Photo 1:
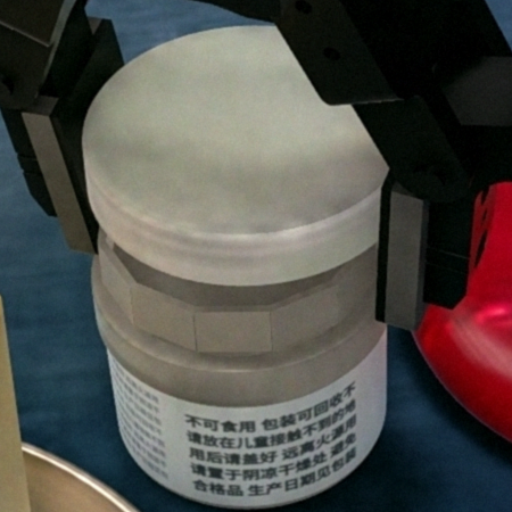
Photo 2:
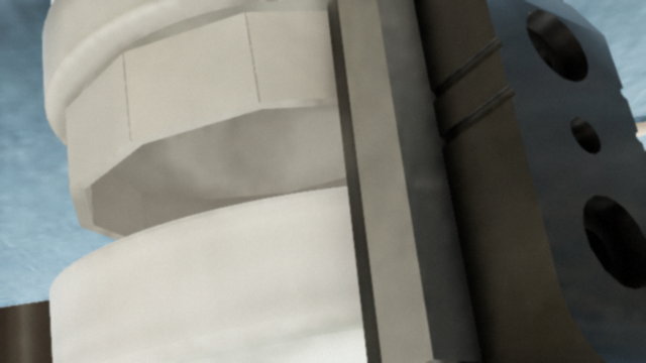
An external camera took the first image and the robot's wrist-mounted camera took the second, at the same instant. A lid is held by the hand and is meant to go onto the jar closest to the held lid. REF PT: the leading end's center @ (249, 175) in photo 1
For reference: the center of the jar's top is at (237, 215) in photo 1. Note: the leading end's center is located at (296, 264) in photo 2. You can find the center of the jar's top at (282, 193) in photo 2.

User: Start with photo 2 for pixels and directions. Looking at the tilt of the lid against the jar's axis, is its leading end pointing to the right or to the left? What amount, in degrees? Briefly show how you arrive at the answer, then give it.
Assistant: Leading end at (296, 264)
10 mm back along its center line: (311, 353)
If it were straight, that would be at (310, 353)
The difference has a component of 0.6 px to the right
At about 9.18 px/mm, that's 0.6 / 9.18 = 0.1 mm
Its tail end leans asin(0.1 / 10) = 1° that way, so its leading end points to the left
Answer: left, 1 degree

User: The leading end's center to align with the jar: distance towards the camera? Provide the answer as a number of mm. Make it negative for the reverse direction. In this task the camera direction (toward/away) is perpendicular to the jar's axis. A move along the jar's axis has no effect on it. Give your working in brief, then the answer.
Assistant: Photo 2: leading end at (296, 264), jar at (282, 193)
Photo 1: leading end at (249, 175), jar at (237, 215)
Let g be the gap along the axis, d the offset away from photo 2's camera, and s the offset to the right in photo 2
s ≈ 0.3 mm
In photo 2 it looks 8.3 mm out along the axis: 0.94 g + 0.33 d = 8.3
In photo 1 it looks 2.4 mm across the axis (right is positive): 0.99 d - 0.14 s = 2.4
Solving: g = 8.0 mm, d = 2.5 mm
Answer: 2.5

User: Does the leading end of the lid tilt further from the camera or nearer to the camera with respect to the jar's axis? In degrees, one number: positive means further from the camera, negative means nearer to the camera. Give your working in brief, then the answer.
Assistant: Leading end at (296, 264)
10 mm back along its center line: (311, 353)
If it were straight, that would be at (310, 353)
The difference has a component of 0.1 px further from the camera
At about 0.95 px/mm, that's 0.1 / 0.95 = 0.1 mm
Its tail end leans asin(0.1 / 10) = 1° that way, so its leading end points nearer to the camera
Answer: -1

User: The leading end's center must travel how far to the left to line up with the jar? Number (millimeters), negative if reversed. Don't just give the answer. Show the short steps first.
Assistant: Leading end at (296, 264), jar at (282, 193)
Gap along the axis ≈ 7.9 mm
Pushed straight on, it lands at (285, 199)
Its miss has a component of 2.2 px to the right
Scale that way ≈ 8.62 px/mm
Offset = 2.2 / 8.62 = 0.3 mm
Answer: 0.3

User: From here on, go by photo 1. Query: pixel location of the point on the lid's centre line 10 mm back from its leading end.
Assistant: (247, 127)

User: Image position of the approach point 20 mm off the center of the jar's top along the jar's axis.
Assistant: (230, 121)

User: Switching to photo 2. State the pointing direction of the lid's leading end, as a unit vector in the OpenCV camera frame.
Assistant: [-0.18, -0.93, 0.32]

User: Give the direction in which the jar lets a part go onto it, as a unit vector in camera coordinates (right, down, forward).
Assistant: [-0.17, -0.93, 0.33]

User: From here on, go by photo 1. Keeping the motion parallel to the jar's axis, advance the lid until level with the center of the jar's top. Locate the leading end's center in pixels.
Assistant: (252, 212)

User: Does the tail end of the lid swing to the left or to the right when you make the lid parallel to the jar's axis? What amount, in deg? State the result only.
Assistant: left, 1 degree
